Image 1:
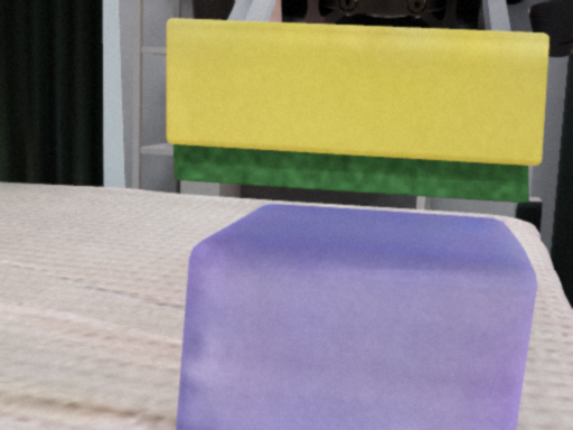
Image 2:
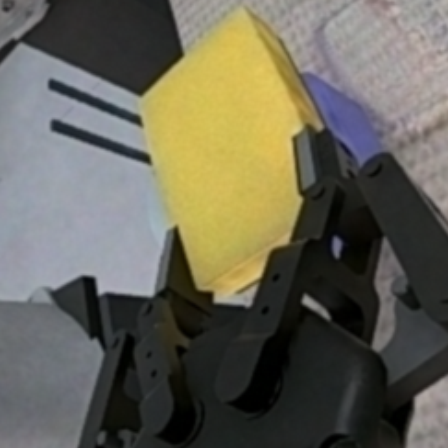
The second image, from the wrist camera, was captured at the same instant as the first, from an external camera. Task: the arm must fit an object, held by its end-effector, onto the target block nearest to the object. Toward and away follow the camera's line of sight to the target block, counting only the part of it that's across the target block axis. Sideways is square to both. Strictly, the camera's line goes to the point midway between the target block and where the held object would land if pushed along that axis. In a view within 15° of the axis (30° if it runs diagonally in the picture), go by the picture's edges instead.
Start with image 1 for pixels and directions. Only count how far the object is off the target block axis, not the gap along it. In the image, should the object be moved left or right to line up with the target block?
Right

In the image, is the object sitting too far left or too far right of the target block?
Left

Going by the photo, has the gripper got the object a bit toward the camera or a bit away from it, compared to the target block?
A bit away from the camera, 5.0 mm.

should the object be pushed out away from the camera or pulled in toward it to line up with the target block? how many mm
pulled in toward the camera, 5.0 mm

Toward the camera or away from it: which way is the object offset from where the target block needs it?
Away
